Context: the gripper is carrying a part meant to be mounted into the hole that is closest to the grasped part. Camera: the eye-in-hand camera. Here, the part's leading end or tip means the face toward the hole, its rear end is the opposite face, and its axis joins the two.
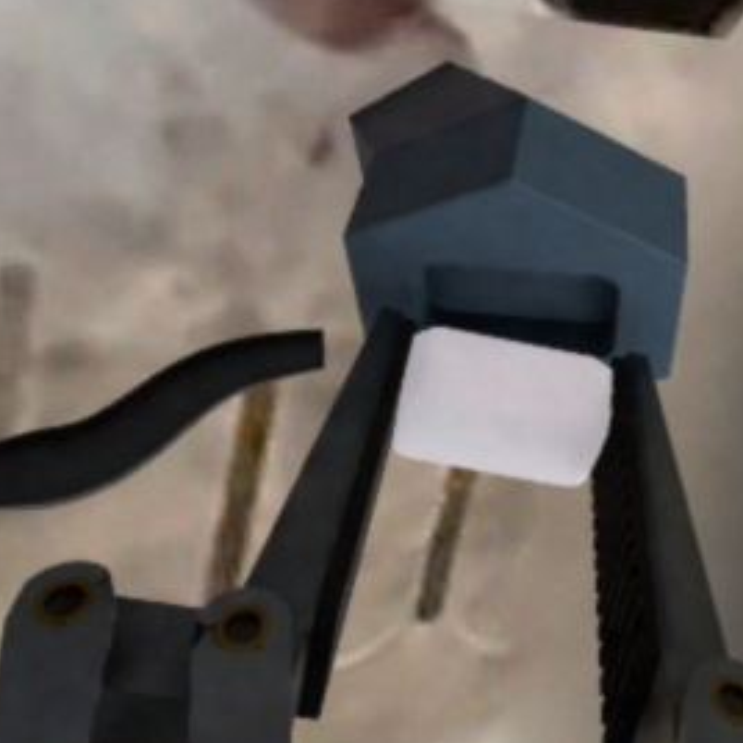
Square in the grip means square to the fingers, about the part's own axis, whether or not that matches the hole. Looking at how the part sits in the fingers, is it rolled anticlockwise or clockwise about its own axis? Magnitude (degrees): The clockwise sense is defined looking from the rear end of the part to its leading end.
1° clockwise
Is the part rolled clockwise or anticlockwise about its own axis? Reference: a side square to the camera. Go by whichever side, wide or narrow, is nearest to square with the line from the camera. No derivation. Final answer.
Clockwise
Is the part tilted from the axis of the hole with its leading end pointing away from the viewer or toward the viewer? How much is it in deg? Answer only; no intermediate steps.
0°
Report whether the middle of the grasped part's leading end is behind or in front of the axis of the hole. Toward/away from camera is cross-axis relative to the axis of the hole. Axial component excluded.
Behind
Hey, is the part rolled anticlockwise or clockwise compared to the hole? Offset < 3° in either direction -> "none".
Clockwise
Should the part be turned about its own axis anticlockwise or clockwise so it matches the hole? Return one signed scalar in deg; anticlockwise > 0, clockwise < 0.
12
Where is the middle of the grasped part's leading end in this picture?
(507, 370)
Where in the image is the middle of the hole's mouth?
(515, 313)
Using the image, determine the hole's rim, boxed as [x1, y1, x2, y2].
[407, 260, 622, 361]
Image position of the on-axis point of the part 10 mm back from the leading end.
(501, 416)
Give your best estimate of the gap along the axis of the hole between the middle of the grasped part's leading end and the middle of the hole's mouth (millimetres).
11.6
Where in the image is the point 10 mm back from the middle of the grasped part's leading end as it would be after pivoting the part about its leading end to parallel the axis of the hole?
(500, 416)
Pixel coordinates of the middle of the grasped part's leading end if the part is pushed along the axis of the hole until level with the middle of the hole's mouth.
(515, 321)
